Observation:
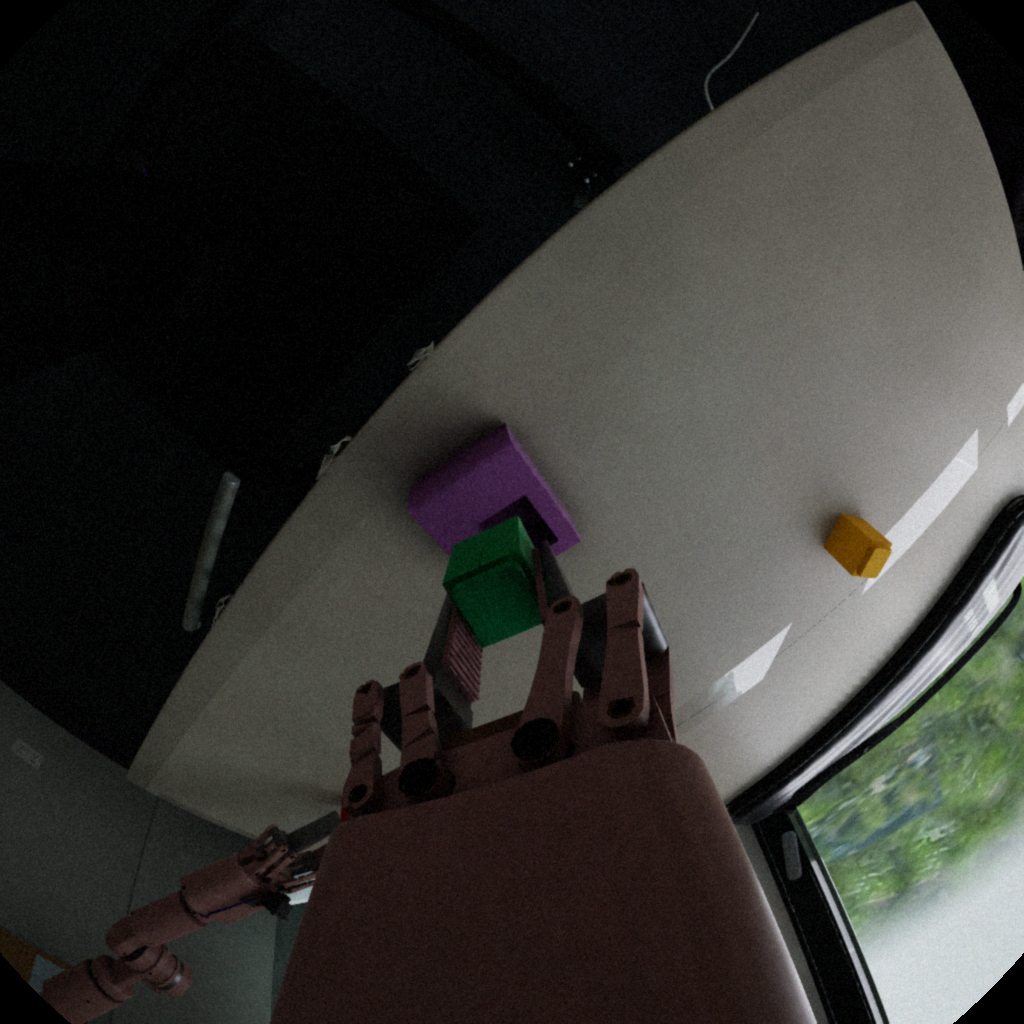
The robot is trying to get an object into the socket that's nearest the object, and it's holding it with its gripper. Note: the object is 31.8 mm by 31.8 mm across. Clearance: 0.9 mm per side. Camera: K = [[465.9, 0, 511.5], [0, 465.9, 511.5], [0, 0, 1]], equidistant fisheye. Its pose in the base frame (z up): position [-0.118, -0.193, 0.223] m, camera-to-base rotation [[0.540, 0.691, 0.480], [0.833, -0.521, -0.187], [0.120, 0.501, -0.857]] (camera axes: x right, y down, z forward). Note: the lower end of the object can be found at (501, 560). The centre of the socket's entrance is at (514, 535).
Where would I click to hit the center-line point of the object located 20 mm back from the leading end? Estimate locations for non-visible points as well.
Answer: (500, 579)

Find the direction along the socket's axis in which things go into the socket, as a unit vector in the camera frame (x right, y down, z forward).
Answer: [-0.12, -0.50, 0.86]

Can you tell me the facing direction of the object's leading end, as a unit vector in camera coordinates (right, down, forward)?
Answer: [0.00, -0.30, 0.95]

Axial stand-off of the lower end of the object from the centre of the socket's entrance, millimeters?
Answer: 30 mm

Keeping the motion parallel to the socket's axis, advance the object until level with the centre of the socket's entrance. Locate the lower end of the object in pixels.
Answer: (495, 525)

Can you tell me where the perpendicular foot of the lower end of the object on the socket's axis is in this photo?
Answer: (523, 570)

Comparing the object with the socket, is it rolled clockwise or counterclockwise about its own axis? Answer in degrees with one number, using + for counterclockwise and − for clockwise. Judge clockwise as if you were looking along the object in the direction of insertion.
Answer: -8

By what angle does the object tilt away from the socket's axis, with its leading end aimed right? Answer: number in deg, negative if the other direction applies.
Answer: 4

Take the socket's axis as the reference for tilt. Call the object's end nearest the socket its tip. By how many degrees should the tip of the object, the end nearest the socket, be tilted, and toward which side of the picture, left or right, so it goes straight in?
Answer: 4° to the left

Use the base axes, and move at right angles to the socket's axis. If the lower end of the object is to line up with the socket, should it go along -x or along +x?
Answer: +x

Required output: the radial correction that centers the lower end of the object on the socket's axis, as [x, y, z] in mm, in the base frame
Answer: [11.2, 4.5, 0.0]

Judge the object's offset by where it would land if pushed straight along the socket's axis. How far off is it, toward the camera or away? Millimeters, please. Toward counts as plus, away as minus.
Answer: +8 mm

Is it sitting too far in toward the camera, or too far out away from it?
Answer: Too far in toward the camera

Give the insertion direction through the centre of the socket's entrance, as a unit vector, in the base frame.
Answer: [0.00, 0.00, -1.00]

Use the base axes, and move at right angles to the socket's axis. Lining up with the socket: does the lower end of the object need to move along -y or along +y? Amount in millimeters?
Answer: 4 mm +y

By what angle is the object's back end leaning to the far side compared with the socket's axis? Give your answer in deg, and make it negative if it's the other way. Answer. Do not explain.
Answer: -14

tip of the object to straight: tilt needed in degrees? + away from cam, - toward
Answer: -14°

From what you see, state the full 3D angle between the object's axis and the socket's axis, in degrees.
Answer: 14
